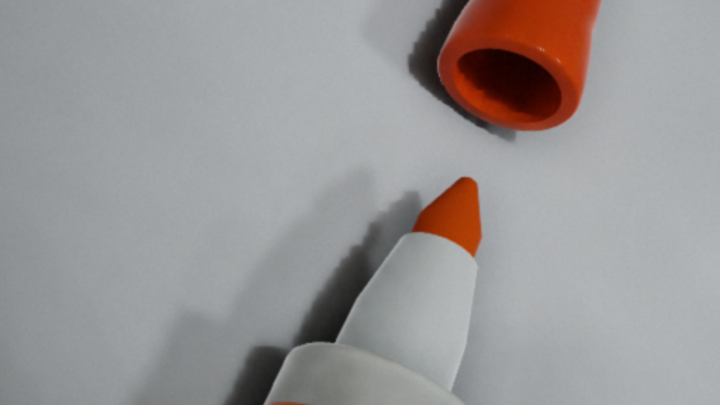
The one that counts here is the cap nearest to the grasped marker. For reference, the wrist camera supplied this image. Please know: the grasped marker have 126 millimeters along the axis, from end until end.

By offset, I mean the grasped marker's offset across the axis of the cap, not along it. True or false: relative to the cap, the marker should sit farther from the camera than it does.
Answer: True
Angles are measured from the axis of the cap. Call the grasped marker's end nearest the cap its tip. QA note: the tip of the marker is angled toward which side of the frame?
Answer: Right
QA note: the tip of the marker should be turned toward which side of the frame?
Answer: Left
